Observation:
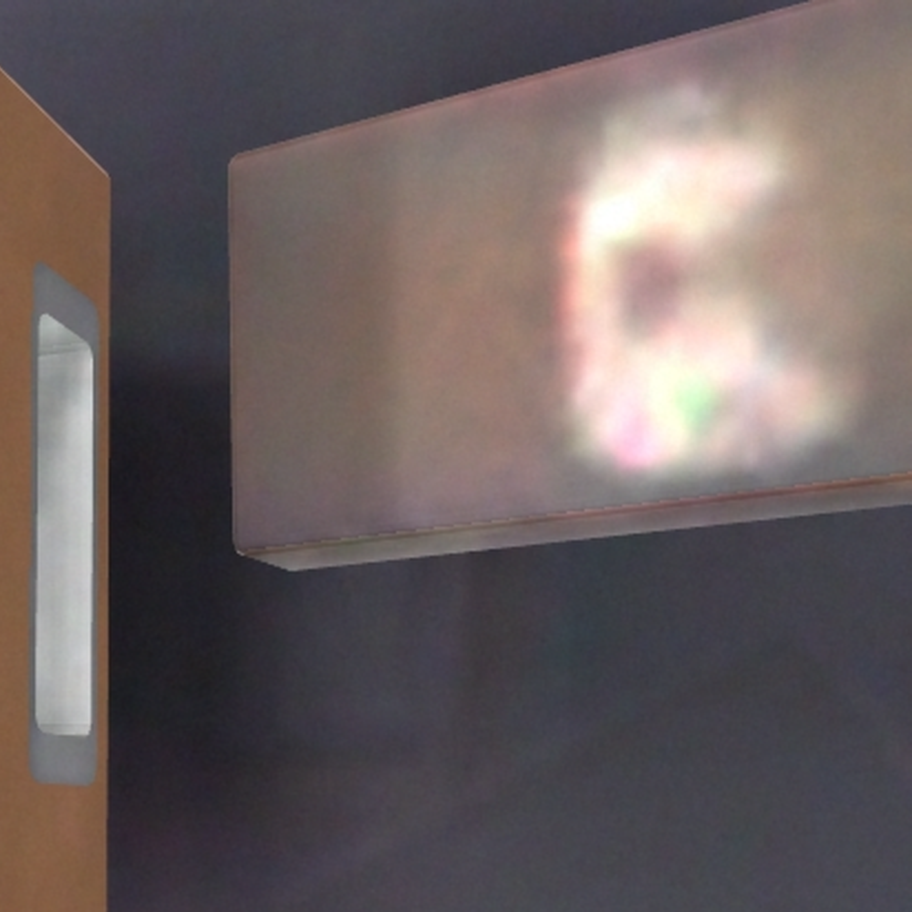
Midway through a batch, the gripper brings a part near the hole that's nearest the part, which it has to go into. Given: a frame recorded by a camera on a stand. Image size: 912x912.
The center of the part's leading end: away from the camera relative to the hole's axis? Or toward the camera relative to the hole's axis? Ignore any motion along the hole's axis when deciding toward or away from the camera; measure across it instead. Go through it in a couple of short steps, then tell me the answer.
Leading end at (252, 367), hole at (65, 529)
Gap along the axis ≈ 22.1 mm
Pushed straight in, it lands at (96, 384)
Its miss has a component of 45.1 px away from the camera
Scale that way ≈ 3.14 px/mm
Offset = 45.1 / 3.14 = 14.4 mm
So: away
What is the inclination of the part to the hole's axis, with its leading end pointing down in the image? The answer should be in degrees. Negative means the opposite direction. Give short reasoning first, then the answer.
Leading end at (252, 367)
50 mm back along its center line: (643, 296)
If it were straight, that would be at (656, 322)
The difference has a component of 23.4 px up in the image
At about 8.93 px/mm, that's 23.4 / 8.93 = 2.6 mm
Its rear end leans asin(2.6 / 50) = 3° that way, so its leading end points down in the image
So: 3
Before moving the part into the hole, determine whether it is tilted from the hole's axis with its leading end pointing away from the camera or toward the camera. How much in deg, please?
away, 10 degrees
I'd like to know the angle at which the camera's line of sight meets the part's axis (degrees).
63 degrees
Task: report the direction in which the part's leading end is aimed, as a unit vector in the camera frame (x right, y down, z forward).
[-0.86, 0.05, 0.51]
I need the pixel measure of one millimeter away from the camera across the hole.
3.3
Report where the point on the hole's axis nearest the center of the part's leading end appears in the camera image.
(229, 517)
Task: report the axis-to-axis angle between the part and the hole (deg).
10 degrees
